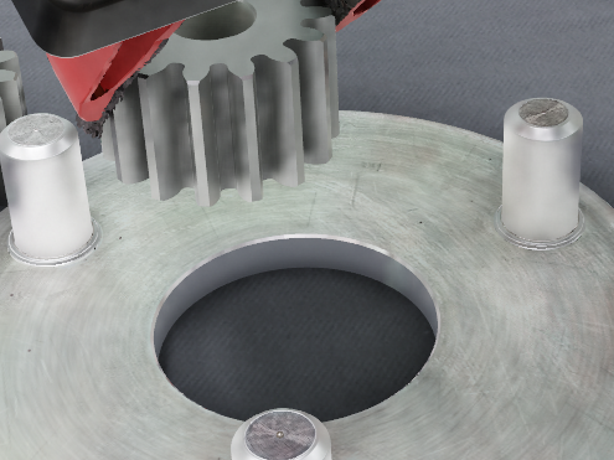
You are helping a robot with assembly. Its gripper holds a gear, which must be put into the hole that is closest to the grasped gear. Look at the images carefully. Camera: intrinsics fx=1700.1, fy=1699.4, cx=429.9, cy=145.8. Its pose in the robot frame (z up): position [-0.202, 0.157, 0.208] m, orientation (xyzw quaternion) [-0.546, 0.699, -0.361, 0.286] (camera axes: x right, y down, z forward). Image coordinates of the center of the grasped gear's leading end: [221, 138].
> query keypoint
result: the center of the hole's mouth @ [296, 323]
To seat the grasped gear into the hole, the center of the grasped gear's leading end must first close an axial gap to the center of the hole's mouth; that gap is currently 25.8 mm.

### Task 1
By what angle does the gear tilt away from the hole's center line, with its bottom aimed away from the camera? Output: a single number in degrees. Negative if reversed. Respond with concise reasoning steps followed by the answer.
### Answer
Bottom at [221, 138]
20 mm back along its center line: [213, 43]
If it were straight, that would be at [213, 43]
The difference has a component of 0.7 px farther from the camera
At about 3.01 px/mm, that's 0.7 / 3.01 = 0.2 mm
Its upper end leans asin(0.2 / 20) = 1° that way, so its bottom points closer to the camera
Answer: -1
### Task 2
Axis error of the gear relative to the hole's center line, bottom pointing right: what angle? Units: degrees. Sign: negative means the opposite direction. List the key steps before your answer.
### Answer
Bottom at [221, 138]
20 mm back along its center line: [213, 43]
If it were straight, that would be at [213, 43]
The difference has a component of 0.4 px right
At about 5.81 px/mm, that's 0.4 / 5.81 = 0.1 mm
Its upper end leans asin(0.1 / 20) = 0° that way
Answer: 0
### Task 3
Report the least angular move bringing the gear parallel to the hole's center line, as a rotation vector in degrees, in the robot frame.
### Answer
[0, -1, 0]
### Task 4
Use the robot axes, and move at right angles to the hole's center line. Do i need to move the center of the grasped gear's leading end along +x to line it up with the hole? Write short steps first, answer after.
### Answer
Move right ≈ 10.6 mm, along [-0.11, -0.99, 0.00]
Move farther from the camera ≈ -22.4 mm, along [0.99, -0.11, 0.00]
x: 10.6 × -0.11 + -22.4 × 0.99 = -23.3 mm
Answer: no
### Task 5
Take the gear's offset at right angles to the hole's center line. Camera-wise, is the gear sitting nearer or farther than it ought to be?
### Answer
farther
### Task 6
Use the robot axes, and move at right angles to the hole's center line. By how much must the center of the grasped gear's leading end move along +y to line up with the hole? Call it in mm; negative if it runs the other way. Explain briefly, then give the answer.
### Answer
Move right ≈ 10.6 mm, along [-0.11, -0.99, 0.00]
Move farther from the camera ≈ -22.4 mm, along [0.99, -0.11, 0.00]
y: 10.6 × -0.99 + -22.4 × -0.11 = -8.0 mm
Answer: -8.0
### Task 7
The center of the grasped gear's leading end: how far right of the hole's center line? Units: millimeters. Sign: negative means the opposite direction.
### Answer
-10.6
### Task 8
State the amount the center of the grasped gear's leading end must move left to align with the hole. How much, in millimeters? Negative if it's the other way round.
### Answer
-10.6
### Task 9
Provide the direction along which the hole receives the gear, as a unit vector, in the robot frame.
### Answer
[0.00, 0.00, -1.00]
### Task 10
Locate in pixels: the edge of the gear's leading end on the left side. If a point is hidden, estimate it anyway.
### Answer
[102, 147]
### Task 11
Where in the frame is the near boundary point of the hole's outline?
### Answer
[306, 423]
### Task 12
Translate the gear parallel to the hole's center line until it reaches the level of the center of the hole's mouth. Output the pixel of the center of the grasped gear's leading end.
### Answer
[232, 250]
